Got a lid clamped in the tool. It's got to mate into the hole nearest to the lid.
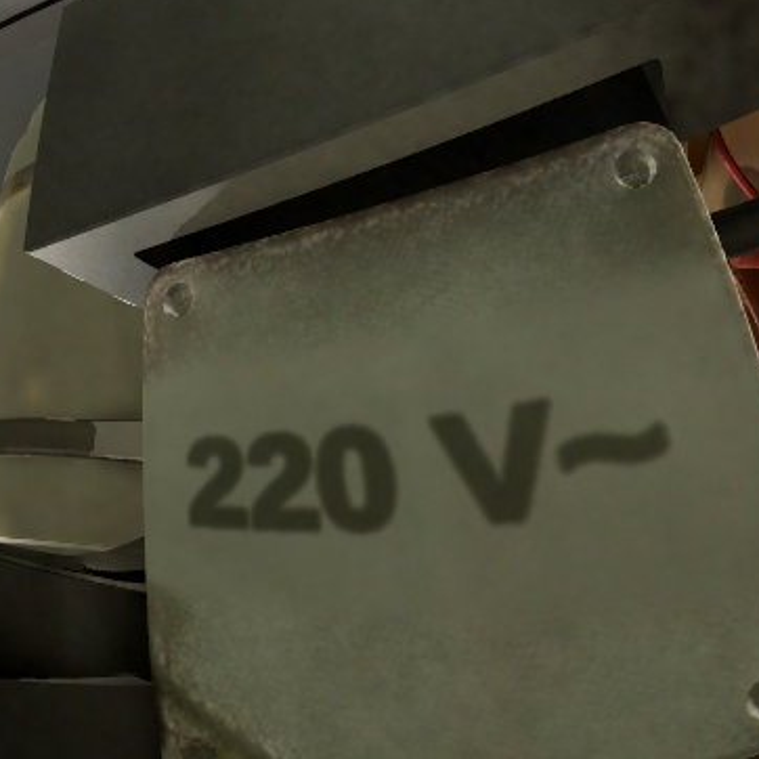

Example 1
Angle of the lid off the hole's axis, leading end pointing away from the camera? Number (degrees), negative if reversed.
-0.3
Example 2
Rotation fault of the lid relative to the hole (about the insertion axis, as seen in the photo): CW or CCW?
CW
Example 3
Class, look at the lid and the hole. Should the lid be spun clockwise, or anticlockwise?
anticlockwise
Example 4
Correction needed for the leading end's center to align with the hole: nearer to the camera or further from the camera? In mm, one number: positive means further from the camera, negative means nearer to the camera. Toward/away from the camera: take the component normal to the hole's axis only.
-2
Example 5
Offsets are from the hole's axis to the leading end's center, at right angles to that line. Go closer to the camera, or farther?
Closer.
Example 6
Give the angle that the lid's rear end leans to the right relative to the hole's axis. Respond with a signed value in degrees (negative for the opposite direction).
-1.0
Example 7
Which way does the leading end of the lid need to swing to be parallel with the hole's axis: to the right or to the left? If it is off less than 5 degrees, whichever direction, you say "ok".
ok
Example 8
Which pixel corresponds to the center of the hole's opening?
(392, 197)
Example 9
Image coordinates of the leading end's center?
(400, 221)
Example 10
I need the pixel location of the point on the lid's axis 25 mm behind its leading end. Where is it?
(427, 388)
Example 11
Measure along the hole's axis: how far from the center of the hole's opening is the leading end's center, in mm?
3 mm
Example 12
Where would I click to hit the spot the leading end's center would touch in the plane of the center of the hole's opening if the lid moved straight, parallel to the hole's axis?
(396, 204)
